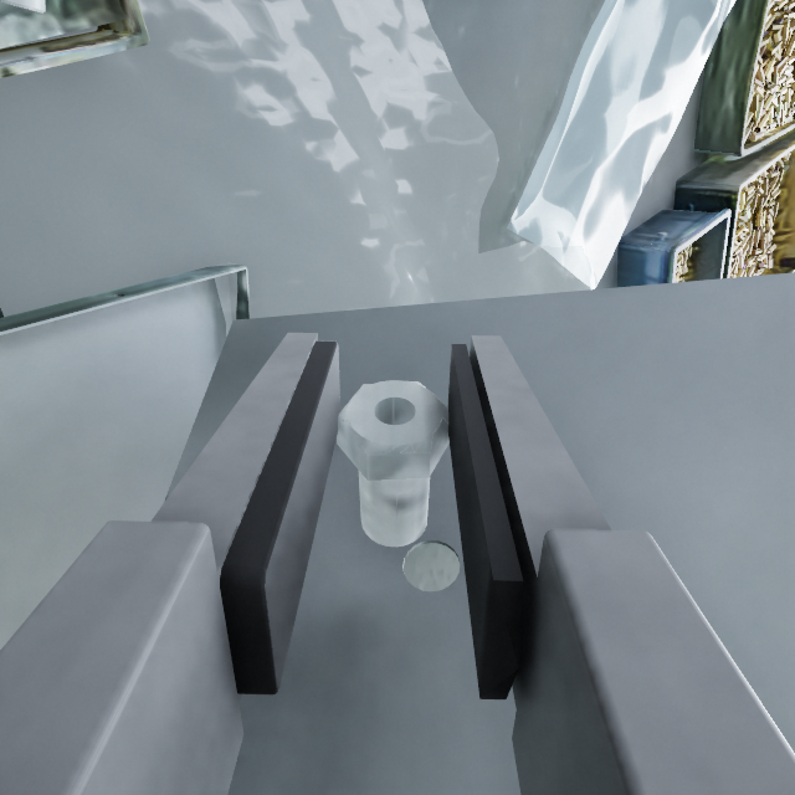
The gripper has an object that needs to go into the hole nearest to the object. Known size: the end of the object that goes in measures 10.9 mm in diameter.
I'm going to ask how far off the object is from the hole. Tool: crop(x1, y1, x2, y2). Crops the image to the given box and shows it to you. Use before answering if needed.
crop(250, 300, 590, 640)
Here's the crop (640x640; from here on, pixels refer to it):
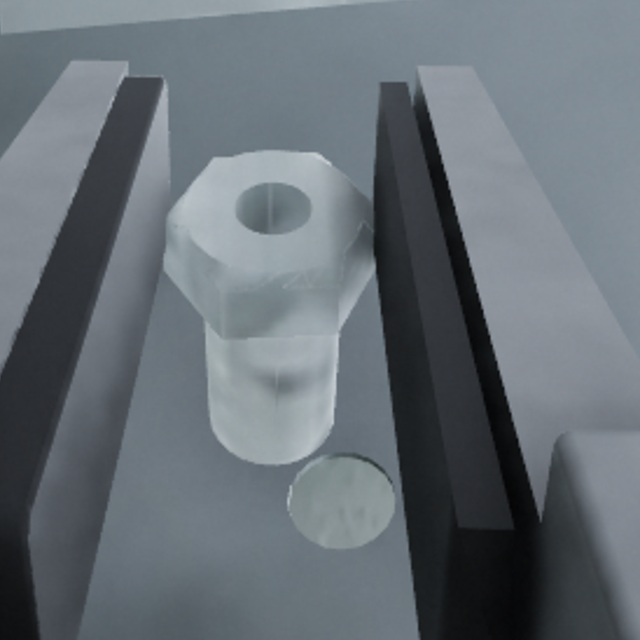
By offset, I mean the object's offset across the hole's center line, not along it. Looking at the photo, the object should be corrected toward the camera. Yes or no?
No
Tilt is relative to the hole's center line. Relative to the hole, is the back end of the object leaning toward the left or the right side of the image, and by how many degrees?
Toward the right side, 7 degrees
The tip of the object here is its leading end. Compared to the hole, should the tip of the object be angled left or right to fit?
Right.
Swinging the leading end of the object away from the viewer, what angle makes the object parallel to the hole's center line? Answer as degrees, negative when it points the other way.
1
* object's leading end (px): (271, 417)
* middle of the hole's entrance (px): (341, 499)
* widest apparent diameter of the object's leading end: 124 px
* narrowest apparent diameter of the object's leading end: 101 px
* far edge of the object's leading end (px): (264, 368)
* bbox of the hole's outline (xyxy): [287, 452, 395, 550]
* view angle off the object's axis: 37°
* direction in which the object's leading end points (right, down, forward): [-0.01, 0.76, 0.65]
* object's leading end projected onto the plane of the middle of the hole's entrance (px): (296, 541)
